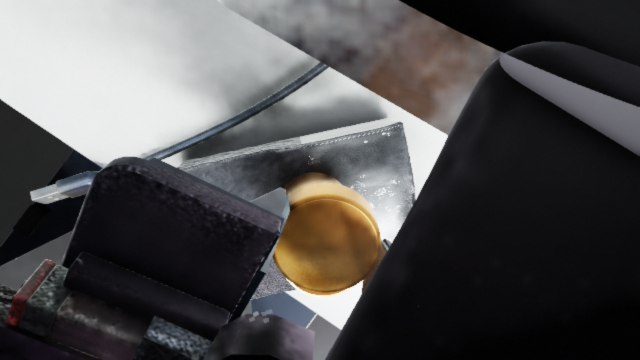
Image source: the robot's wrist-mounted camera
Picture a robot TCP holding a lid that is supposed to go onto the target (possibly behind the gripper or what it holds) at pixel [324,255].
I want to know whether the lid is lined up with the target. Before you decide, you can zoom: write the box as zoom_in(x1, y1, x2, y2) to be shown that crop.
zoom_in(170, 100, 430, 360)
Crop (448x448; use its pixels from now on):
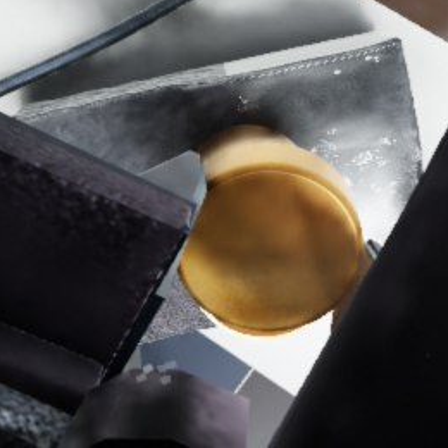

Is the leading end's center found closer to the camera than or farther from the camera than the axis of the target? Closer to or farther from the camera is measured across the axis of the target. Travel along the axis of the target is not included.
closer

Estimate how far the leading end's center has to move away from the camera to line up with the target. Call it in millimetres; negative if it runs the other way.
10

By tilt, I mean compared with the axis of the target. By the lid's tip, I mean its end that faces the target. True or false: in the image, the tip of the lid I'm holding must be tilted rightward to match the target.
False

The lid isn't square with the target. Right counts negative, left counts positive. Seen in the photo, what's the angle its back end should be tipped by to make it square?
-6°

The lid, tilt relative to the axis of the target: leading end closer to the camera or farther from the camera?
closer

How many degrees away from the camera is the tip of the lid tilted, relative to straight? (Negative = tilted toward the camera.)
-8°
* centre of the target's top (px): (266, 267)
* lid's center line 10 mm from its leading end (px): (268, 252)
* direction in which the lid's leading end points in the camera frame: [0.00, -0.36, 0.93]
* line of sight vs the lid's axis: 27°
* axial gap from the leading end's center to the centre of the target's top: 6 mm
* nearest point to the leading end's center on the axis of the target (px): (269, 277)
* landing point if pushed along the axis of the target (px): (265, 217)
